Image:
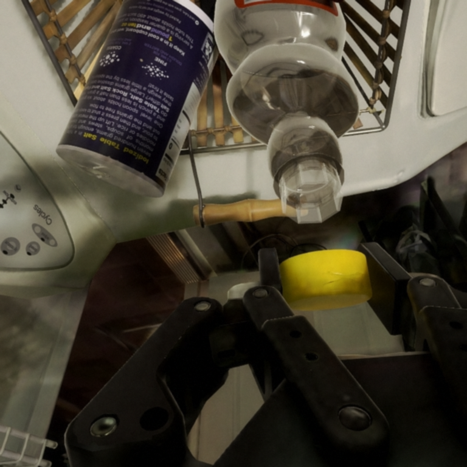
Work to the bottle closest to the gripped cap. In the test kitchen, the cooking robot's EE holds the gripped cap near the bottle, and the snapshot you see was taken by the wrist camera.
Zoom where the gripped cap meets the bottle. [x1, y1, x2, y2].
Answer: [260, 140, 450, 330]
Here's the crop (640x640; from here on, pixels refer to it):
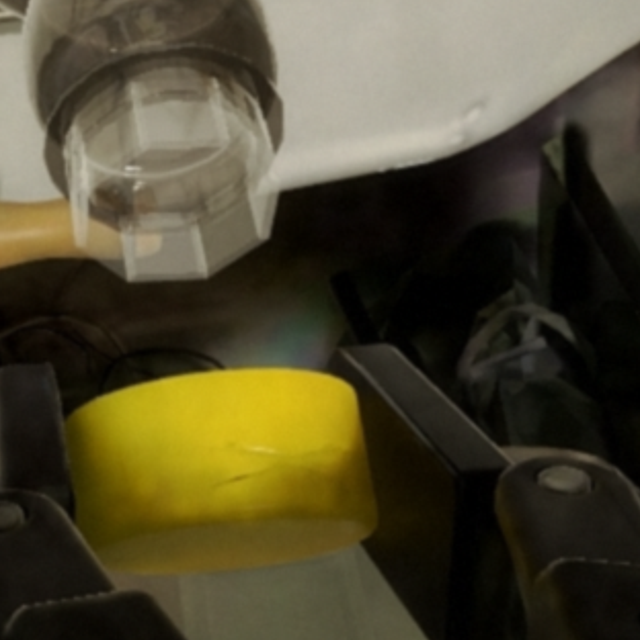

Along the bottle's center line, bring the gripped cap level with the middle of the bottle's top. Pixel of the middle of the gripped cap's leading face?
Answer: (169, 204)

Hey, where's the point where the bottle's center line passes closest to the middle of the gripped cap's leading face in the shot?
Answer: (213, 424)

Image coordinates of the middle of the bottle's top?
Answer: (176, 215)

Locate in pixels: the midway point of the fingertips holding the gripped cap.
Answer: (189, 418)

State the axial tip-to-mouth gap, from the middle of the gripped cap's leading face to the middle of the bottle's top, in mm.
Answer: 36 mm

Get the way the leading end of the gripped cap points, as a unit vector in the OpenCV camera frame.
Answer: [-0.06, -0.93, 0.36]

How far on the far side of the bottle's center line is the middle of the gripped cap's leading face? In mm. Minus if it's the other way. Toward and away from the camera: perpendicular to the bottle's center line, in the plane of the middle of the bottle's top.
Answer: -2

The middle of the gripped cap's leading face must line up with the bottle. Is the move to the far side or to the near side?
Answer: far side

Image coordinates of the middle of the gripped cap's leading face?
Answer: (205, 413)

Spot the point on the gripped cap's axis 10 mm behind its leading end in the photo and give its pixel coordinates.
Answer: (218, 495)

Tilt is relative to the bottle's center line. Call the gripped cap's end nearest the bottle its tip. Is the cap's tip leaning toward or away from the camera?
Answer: It's leaning toward the camera.

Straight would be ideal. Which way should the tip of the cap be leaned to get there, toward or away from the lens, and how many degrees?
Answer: Away from the lens, 20°
